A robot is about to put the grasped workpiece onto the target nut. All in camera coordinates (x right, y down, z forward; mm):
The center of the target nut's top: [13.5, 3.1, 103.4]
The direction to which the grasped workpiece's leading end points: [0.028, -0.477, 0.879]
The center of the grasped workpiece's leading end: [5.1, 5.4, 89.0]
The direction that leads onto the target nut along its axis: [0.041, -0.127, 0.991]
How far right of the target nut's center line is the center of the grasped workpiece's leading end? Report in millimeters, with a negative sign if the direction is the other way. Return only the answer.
-7.8
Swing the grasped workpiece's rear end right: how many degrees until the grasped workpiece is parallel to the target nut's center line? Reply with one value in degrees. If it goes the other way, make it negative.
-1
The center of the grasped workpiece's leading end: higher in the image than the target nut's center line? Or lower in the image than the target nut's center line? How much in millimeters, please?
0.5 mm lower
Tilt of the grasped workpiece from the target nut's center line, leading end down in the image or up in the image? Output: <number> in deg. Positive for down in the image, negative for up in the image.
-21
